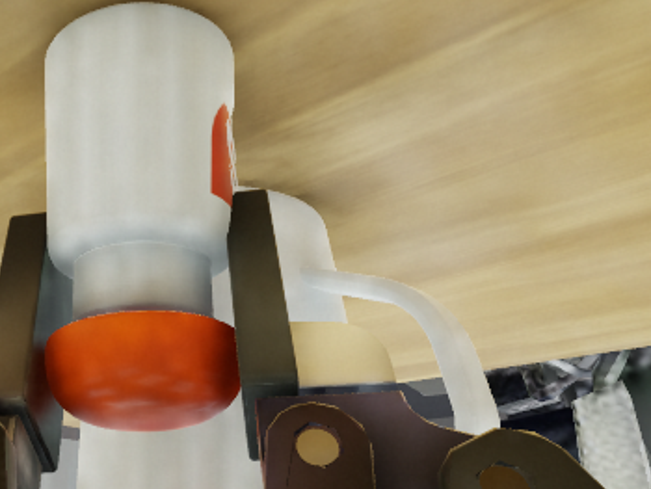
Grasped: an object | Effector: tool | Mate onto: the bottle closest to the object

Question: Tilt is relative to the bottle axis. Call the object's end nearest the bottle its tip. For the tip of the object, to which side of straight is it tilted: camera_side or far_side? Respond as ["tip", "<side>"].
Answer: ["tip", "far_side"]
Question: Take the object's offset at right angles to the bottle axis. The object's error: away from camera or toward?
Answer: Toward the camera.
